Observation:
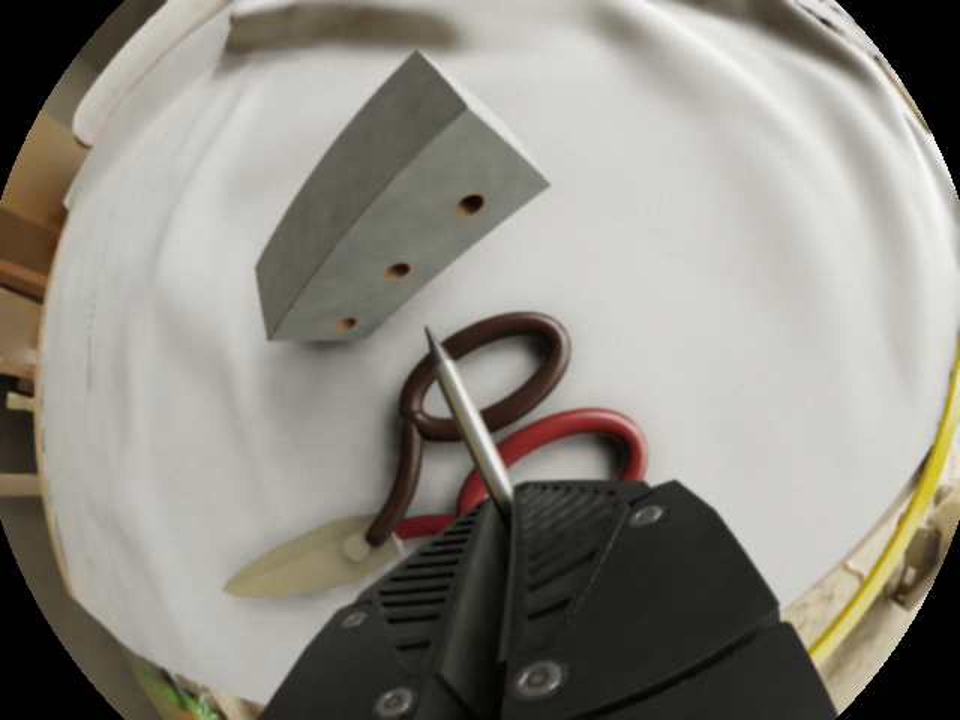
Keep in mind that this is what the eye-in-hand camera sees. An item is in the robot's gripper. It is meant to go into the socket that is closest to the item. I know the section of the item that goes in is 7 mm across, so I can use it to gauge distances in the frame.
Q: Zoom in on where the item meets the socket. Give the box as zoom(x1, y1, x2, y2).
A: zoom(330, 180, 560, 410)
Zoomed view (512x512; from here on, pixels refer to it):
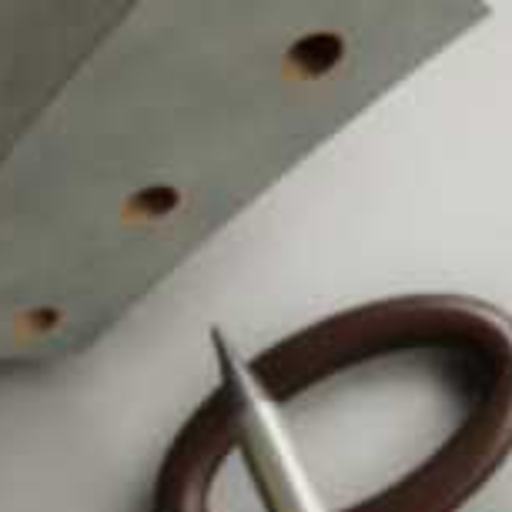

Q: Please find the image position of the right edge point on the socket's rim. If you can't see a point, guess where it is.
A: (178, 192)

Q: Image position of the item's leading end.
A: (213, 324)

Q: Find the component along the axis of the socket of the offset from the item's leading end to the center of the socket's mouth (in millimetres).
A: 21.4 mm

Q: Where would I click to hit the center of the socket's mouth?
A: (149, 204)

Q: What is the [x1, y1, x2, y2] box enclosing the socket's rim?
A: [120, 185, 178, 223]

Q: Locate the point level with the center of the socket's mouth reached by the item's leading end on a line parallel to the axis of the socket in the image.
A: (161, 200)

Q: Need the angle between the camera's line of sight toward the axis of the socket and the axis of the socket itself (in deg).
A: 59 degrees

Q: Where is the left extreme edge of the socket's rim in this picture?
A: (121, 216)

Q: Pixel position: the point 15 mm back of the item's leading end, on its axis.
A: (256, 420)

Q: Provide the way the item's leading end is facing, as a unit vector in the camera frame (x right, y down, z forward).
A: [-0.42, -0.87, 0.26]
